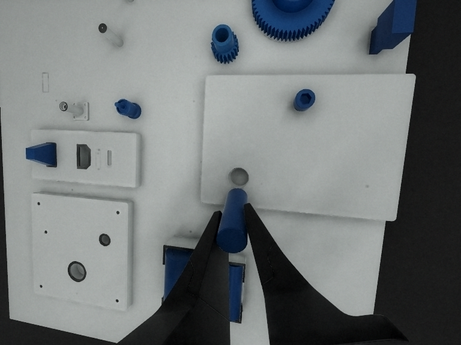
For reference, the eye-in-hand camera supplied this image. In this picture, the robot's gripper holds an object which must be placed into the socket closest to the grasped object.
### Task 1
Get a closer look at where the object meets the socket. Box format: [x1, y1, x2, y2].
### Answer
[170, 130, 300, 260]
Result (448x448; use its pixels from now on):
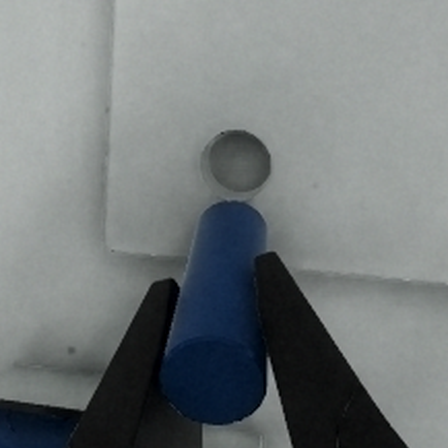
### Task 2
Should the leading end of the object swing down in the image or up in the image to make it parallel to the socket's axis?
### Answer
Down
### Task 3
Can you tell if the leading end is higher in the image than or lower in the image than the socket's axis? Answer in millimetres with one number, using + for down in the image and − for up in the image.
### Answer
14.3
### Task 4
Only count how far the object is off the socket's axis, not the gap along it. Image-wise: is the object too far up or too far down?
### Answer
Too far down
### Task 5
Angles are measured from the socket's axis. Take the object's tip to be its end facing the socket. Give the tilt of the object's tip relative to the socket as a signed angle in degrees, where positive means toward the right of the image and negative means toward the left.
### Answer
-3°
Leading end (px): (232, 232)
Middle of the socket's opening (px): (235, 165)
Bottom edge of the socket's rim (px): (235, 200)
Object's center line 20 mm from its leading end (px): (225, 278)
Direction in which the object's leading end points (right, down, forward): [0.10, -0.31, 0.94]
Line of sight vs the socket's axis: 8°
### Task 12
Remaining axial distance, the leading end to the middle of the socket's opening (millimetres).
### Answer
Hard to tell when looking along the axis: about 3 to 19 mm. A side view would help.
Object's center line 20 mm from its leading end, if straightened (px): (220, 253)
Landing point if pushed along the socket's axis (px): (235, 225)
